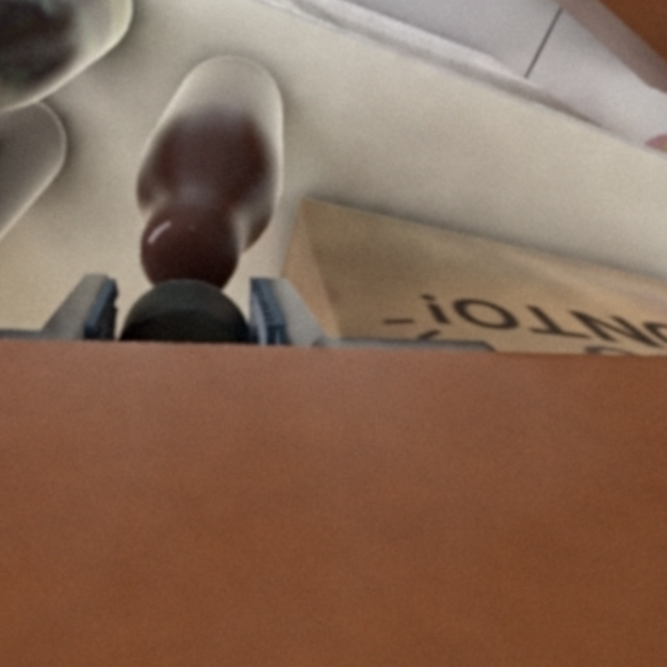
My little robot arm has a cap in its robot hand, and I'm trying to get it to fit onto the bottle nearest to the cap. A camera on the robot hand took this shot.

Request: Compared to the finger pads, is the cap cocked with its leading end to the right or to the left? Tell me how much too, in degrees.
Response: Hard to tell from this view: probably between 26 degrees left and 28 degrees right. I'd look again from closer, or from another side.
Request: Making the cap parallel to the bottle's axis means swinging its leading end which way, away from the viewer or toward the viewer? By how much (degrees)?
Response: toward, 1 degree
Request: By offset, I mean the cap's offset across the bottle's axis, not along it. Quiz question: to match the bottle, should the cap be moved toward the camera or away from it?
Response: Toward it
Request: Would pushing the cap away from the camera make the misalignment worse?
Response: Yes
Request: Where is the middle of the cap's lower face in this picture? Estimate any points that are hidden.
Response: [186, 338]
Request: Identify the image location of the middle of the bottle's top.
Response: [186, 264]
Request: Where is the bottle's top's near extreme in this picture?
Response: [194, 226]
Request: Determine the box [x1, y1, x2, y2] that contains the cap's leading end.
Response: [122, 278, 252, 396]
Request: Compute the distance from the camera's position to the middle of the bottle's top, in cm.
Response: 19.4 cm
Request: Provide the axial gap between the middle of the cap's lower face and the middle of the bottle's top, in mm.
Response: 15 mm
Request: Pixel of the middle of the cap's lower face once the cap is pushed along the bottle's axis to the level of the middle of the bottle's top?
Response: [193, 308]
